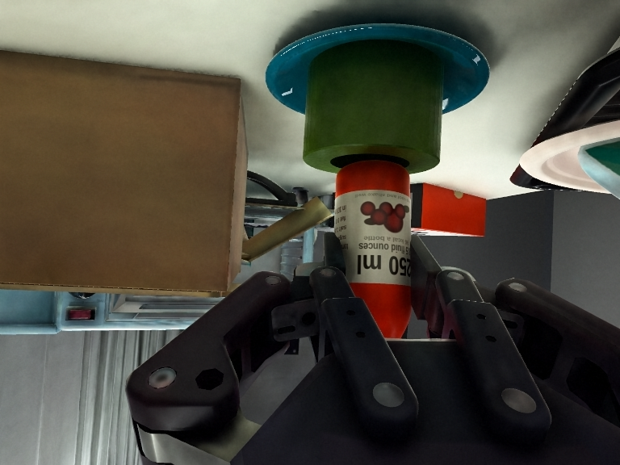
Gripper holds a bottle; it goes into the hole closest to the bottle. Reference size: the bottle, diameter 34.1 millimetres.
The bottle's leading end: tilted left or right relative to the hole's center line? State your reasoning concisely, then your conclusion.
Leading end at [372, 171]
50 mm back along its center line: [371, 279]
If it were straight, that would be at [366, 279]
The difference has a component of 4.5 px right
At about 2.25 px/mm, that's 4.5 / 2.25 = 2.0 mm
Its rear end leans asin(2.0 / 50) = 2° that way, so its leading end points left
Answer: left
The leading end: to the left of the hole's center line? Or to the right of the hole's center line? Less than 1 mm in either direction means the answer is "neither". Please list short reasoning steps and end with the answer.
Leading end at [372, 171], hole at [369, 163]
Gap along the axis ≈ 2.9 mm
Pushed straight in, it lands at [372, 165]
Its miss has a component of 3.5 px right
Scale that way ≈ 2.19 px/mm
Offset = 3.5 / 2.19 = 1.6 mm
Answer: right
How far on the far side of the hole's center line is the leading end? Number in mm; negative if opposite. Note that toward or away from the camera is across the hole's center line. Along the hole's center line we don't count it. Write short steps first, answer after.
Leading end at [372, 171], hole at [369, 163]
Gap along the axis ≈ 2.9 mm
Pushed straight in, it lands at [372, 165]
Its miss has a component of 1.7 px to the far side
Scale that way ≈ 0.48 px/mm
Offset = 1.7 / 0.48 = 3.5 mm
Answer: +3.5
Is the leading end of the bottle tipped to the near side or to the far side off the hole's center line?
far side
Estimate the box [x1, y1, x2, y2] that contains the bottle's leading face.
[338, 157, 407, 182]
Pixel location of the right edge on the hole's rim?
[409, 164]
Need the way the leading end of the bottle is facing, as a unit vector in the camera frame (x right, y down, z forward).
[0.04, -0.98, 0.20]
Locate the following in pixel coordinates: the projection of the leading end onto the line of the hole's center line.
[368, 169]
